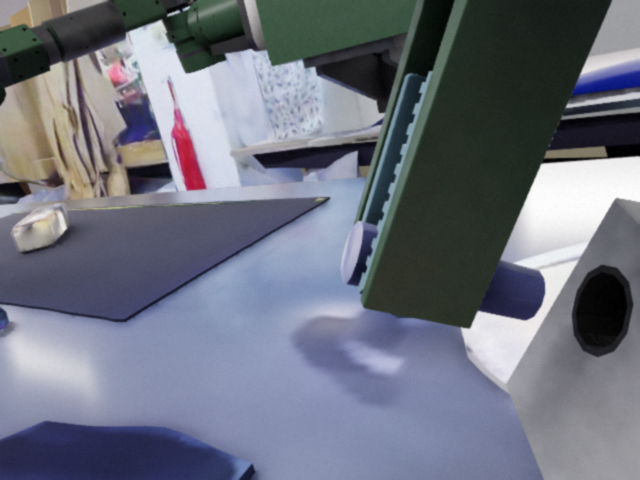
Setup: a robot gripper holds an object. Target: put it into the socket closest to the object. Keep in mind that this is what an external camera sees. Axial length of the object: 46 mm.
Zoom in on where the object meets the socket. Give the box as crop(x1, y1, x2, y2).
crop(420, 170, 640, 390)
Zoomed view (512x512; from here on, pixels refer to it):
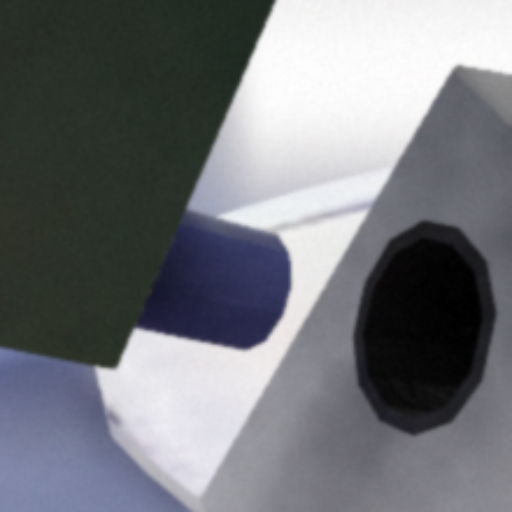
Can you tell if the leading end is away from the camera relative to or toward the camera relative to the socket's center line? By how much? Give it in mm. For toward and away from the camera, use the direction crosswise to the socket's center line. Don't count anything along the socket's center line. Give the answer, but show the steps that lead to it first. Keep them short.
Leading end at [262, 292], socket at [418, 327]
Gap along the axis ≈ 14.3 mm
Pushed straight in, it lands at [391, 310]
Its miss has a component of 28.7 px away from the camera
Scale that way ≈ 6.56 px/mm
Offset = 28.7 / 6.56 = 4.4 mm
Final answer: 4.4 mm away
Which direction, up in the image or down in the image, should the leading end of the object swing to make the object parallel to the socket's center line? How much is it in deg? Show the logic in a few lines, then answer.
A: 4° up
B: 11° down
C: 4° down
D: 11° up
Leading end at [262, 292]
10 mm back along its center line: [173, 272]
If it were straight, that would be at [170, 279]
The difference has a component of 6.8 px up in the image
At about 9.84 px/mm, that's 6.8 / 9.84 = 0.7 mm
Its rear end leans asin(0.7 / 10) = 4° that way, so its leading end points down in the image
Final answer: A
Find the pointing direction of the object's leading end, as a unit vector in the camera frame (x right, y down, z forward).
[0.96, 0.22, 0.16]
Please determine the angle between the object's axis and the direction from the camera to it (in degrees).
57
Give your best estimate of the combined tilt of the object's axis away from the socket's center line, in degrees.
5
